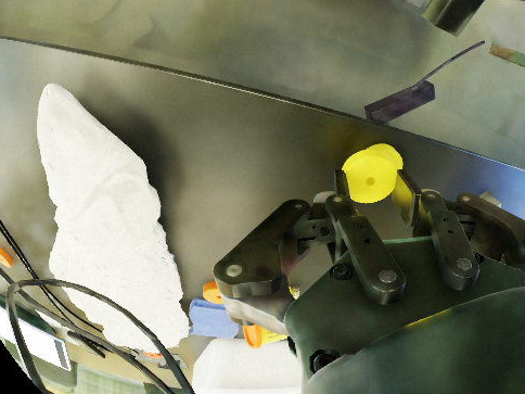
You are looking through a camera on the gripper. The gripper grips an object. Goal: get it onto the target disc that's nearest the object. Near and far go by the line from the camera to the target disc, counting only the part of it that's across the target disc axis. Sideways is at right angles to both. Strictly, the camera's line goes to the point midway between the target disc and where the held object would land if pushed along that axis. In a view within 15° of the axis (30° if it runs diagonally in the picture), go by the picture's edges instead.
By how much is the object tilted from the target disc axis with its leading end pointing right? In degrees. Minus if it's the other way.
+8

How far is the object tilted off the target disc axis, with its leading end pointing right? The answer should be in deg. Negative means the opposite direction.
+8

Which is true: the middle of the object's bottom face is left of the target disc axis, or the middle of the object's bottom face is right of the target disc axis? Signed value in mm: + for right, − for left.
-8.2

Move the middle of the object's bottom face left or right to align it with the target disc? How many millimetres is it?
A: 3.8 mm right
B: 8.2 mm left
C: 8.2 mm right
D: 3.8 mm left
C

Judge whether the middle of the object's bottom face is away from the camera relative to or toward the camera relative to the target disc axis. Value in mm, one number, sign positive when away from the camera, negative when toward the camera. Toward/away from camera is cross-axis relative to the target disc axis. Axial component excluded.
-14.5

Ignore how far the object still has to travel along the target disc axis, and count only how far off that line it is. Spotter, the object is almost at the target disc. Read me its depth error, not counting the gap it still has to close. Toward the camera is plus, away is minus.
+14.5 mm

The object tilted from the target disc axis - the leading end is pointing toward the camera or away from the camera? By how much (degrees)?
Away, 11°

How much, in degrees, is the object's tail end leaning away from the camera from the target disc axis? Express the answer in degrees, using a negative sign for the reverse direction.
-11
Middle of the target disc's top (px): (381, 172)
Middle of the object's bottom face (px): (367, 172)
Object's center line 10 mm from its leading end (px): (370, 181)
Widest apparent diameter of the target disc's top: 50 px
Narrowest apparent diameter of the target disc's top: 34 px
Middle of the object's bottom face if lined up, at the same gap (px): (385, 177)
